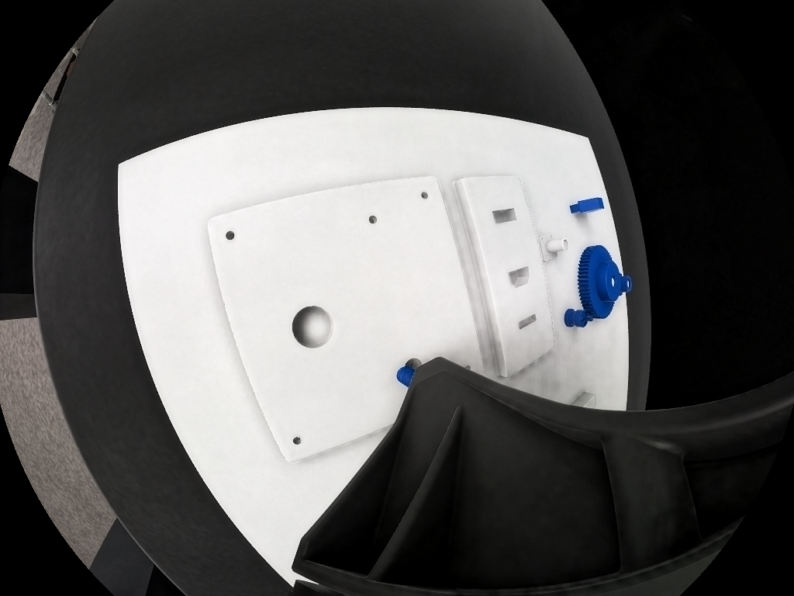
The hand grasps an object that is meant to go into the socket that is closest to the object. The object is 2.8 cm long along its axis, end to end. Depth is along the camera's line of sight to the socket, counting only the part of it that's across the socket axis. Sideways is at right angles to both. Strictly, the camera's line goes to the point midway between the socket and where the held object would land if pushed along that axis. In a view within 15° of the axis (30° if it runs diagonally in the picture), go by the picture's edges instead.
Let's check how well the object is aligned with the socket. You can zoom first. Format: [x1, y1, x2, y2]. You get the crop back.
[350, 330, 450, 430]
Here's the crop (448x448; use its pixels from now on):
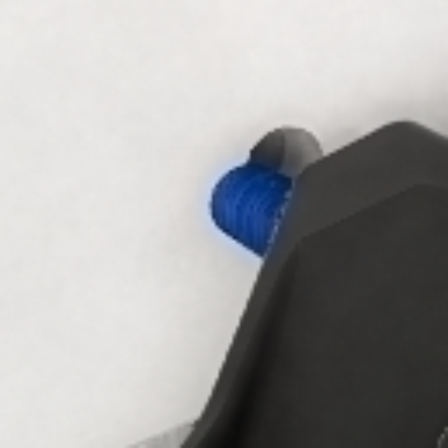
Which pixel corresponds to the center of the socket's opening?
(286, 169)
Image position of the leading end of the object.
(246, 199)
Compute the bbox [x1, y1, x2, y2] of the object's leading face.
[208, 160, 282, 237]
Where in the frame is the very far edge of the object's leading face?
(276, 215)
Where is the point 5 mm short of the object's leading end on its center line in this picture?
(267, 212)
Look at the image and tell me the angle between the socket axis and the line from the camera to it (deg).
29.3 degrees
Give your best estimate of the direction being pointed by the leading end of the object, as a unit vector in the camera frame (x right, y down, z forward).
[-0.39, -0.01, 0.92]
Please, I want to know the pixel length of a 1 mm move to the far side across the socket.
8.4
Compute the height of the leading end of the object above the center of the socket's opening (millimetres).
3 mm
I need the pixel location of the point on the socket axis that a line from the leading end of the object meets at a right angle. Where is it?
(297, 174)
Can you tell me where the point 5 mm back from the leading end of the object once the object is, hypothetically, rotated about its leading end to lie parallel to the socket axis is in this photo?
(267, 211)
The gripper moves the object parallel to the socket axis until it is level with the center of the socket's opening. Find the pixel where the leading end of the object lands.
(236, 193)
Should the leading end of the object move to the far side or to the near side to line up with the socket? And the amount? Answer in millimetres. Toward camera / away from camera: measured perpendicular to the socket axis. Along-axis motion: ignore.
far side, 4 mm
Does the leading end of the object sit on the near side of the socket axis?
yes
